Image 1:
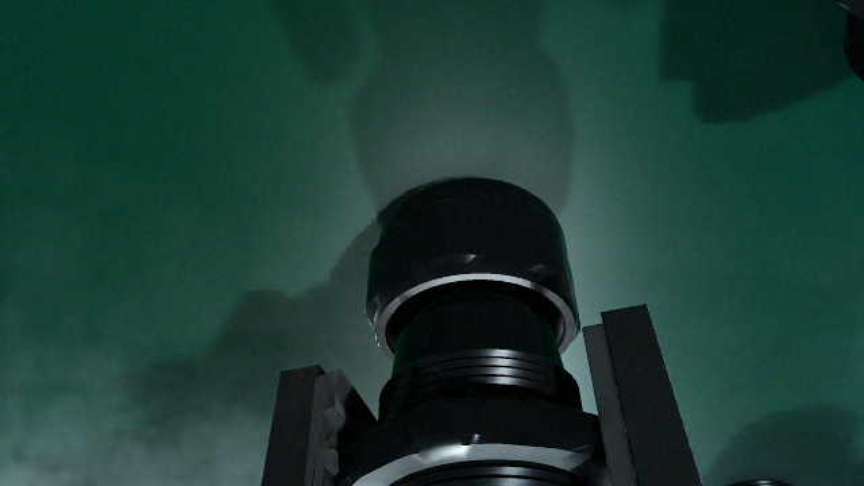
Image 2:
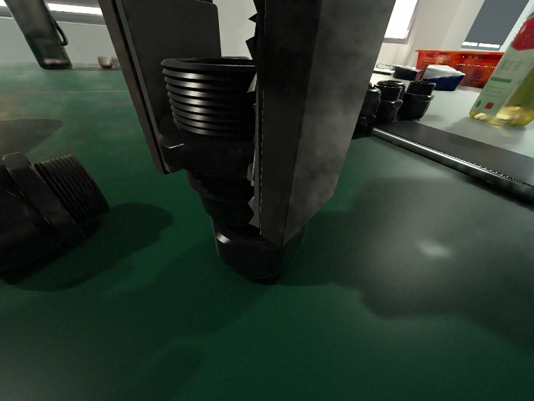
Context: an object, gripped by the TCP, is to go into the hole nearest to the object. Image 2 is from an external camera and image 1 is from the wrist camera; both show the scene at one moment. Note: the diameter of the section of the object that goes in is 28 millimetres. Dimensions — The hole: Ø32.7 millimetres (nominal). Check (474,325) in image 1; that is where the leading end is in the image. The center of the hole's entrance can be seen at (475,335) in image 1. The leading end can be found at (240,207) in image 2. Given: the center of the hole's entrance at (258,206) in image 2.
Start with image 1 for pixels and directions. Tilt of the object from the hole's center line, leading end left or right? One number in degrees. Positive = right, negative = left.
-1
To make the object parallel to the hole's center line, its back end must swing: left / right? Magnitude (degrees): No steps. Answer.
1° left
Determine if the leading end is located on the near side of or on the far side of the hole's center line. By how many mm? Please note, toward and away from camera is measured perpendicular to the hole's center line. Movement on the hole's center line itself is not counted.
8 mm to the near side
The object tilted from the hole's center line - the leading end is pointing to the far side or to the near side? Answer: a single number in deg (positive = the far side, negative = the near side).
0
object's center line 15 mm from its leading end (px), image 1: (478,402)
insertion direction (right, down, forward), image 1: [0.00, -0.75, 0.66]
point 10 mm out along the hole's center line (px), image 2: (258,186)
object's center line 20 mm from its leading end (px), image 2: (238,158)
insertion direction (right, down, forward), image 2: [-0.04, 0.79, 0.61]
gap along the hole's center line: 4 mm
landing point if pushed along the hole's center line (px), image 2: (241,214)
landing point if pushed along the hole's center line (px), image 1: (473,308)
